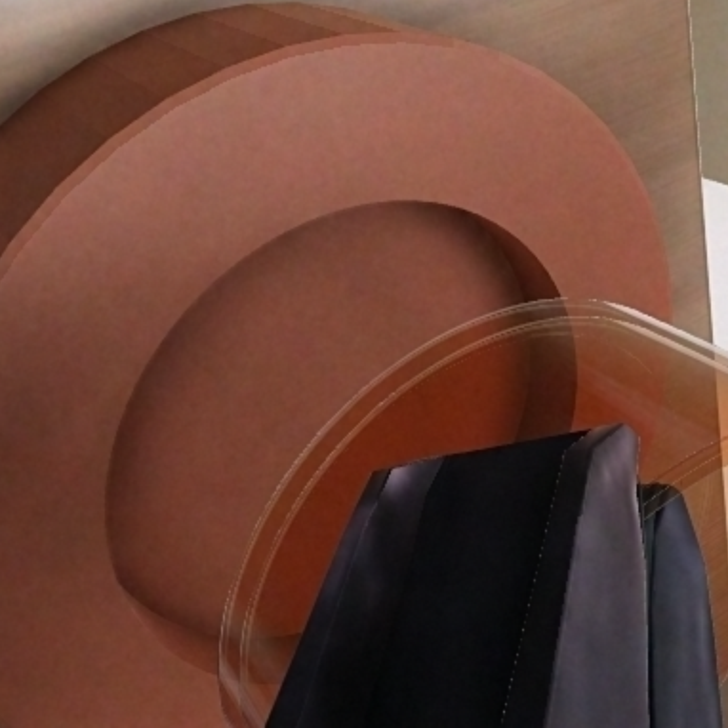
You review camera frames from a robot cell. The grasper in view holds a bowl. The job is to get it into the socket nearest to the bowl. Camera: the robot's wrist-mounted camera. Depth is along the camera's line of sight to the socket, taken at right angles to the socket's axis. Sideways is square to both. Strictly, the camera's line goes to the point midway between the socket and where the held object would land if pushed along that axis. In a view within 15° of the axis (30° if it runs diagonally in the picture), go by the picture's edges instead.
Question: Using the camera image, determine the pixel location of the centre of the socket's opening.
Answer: (371, 458)
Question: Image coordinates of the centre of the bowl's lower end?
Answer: (492, 570)
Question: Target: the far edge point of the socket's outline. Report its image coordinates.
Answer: (497, 572)
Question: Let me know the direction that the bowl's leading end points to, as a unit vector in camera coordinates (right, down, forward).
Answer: [-0.56, -0.39, 0.73]
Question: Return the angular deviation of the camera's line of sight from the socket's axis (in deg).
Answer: 41
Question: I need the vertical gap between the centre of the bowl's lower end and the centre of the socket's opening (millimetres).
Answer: 35
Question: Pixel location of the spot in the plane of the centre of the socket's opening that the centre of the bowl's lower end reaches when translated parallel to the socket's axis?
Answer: (365, 456)
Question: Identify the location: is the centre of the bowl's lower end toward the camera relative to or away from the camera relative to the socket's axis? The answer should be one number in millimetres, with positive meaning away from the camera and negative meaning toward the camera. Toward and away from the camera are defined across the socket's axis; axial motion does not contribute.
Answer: -1
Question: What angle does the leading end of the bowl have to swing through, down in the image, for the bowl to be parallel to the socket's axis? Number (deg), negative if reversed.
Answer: 1
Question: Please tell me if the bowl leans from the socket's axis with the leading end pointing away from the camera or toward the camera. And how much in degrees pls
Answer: 1° toward
